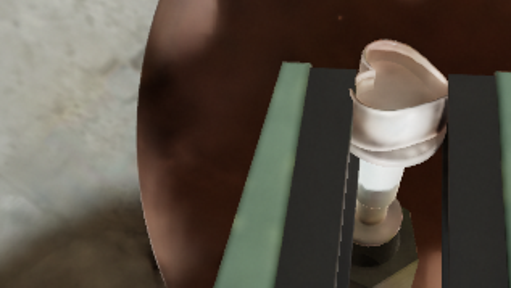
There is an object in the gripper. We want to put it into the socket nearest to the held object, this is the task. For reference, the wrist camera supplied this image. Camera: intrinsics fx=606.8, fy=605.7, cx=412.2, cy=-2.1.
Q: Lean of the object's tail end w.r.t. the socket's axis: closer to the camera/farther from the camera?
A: closer
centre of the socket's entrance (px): [364, 234]
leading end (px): [368, 217]
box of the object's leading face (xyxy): [335, 188, 401, 248]
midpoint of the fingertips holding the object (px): [401, 114]
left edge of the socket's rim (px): [329, 227]
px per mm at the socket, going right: 4.7
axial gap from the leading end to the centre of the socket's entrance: 5.5 mm
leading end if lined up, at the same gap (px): [368, 217]
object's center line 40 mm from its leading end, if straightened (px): [400, 65]
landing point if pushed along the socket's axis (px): [365, 234]
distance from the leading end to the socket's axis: 0.1 mm
